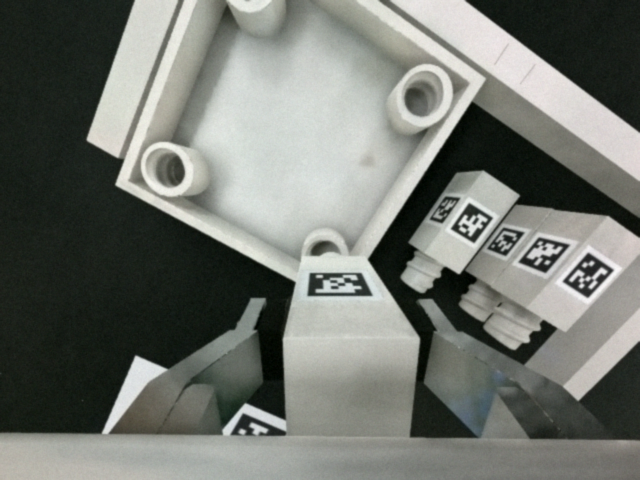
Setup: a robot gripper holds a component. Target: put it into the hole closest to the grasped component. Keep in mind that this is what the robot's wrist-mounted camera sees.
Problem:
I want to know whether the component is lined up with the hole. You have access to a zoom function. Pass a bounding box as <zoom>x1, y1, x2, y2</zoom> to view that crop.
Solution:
<zoom>260, 200, 400, 340</zoom>
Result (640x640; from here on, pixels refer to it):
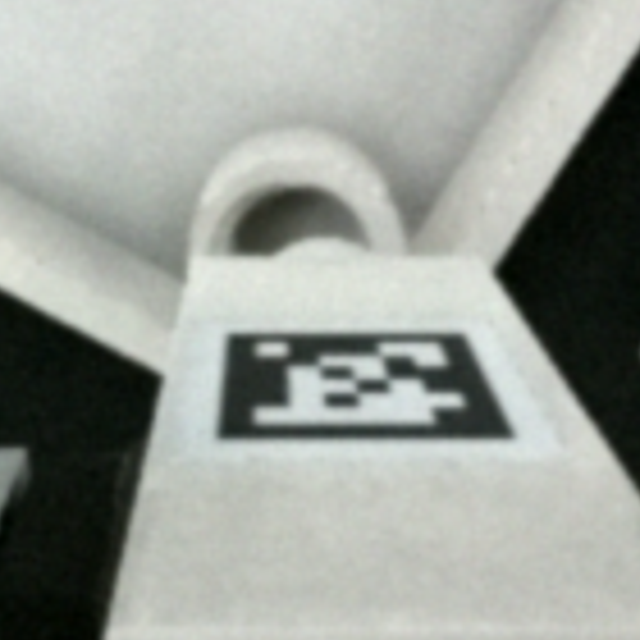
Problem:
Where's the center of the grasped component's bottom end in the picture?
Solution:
(323, 310)
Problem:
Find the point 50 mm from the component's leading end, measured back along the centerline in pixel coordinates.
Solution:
(353, 511)
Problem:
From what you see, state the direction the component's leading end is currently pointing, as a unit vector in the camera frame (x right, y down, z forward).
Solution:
[-0.01, -0.22, 0.98]
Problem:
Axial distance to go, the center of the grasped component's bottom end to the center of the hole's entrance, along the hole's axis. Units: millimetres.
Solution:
18.8 mm
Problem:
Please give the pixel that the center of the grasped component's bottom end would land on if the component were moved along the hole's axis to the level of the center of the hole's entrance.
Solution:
(317, 266)
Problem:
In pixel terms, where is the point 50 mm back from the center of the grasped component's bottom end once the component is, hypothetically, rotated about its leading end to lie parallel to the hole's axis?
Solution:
(348, 515)
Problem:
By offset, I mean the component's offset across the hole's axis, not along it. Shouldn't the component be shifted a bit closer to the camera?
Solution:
Yes
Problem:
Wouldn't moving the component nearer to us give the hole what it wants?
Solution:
Yes
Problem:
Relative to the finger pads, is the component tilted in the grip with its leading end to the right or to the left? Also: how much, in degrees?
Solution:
Left, 1°
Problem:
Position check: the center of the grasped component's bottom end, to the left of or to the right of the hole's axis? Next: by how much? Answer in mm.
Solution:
Right, 3.6 mm
